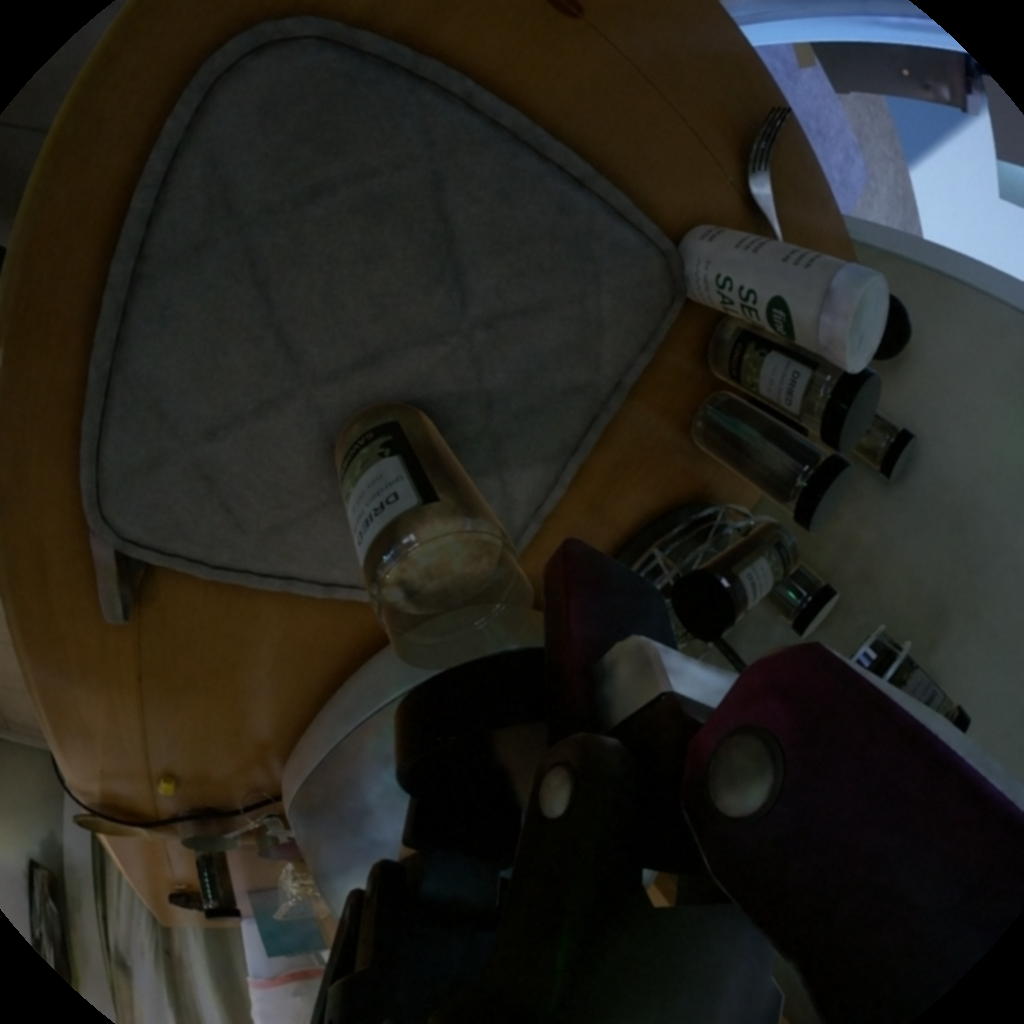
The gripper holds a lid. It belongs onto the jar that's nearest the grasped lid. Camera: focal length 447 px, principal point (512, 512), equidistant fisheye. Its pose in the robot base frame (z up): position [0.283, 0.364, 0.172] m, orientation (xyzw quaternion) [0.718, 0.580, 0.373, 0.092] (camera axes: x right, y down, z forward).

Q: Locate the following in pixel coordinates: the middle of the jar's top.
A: (465, 623)

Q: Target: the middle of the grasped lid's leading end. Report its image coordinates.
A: (519, 718)

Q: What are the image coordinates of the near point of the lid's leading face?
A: (490, 653)

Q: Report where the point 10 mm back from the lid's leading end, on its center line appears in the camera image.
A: (529, 770)

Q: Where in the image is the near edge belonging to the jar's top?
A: (442, 576)

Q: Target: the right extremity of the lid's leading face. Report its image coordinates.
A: (640, 684)

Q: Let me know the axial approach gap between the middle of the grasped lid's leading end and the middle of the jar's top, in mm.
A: 31.2

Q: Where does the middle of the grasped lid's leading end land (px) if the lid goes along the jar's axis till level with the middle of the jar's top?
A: (455, 597)

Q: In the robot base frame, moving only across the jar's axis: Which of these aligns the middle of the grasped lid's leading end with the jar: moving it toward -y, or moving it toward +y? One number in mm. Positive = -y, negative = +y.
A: -0.8

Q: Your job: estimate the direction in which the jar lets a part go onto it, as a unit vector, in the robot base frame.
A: [0.00, 0.00, -1.00]

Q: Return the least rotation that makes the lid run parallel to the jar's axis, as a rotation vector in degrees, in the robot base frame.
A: [-17, 2, 0]

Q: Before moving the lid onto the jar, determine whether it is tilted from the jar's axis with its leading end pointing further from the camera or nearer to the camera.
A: further

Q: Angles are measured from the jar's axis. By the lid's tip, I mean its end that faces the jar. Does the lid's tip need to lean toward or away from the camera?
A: It needs to lean toward the camera.

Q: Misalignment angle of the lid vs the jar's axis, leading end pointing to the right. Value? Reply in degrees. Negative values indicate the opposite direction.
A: 16

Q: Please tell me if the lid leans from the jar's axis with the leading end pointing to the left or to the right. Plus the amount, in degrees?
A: 16° right

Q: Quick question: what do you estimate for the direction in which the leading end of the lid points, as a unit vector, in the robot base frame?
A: [0.04, 0.28, -0.96]

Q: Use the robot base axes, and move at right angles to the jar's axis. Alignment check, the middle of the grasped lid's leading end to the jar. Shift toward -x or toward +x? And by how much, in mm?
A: 10.3 mm +x

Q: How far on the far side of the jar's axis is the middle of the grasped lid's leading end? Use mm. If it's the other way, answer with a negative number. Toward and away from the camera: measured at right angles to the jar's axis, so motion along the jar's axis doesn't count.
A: -10.3
